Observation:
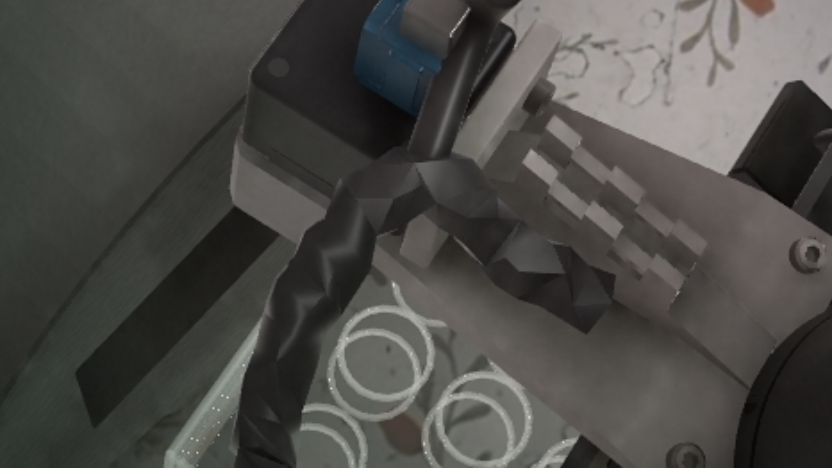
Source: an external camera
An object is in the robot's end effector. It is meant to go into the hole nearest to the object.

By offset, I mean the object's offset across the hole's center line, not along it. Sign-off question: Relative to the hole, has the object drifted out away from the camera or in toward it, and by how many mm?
Out away from the camera, 13.5 mm

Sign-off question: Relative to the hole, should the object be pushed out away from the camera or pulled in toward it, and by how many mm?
In toward the camera, 13.5 mm

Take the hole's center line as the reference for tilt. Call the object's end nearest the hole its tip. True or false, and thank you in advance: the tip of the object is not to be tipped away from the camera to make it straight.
False

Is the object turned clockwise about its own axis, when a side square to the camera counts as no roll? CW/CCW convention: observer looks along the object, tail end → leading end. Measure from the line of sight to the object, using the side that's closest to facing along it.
yes

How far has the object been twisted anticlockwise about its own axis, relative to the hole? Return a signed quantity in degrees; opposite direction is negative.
-1

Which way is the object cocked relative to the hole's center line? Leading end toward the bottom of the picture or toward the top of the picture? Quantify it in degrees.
7° down

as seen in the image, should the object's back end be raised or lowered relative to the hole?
it should be lowered.

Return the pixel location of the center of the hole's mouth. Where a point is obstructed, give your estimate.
[231, 249]

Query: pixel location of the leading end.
[276, 310]

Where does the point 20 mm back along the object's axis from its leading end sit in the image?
[364, 369]

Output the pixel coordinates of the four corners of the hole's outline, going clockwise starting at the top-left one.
[375, 60], [366, 144], [93, 430], [74, 371]

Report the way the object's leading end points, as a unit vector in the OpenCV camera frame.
[-0.83, -0.56, 0.01]

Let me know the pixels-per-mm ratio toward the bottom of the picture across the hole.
5.4

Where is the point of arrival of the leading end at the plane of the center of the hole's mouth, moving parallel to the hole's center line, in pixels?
[231, 271]
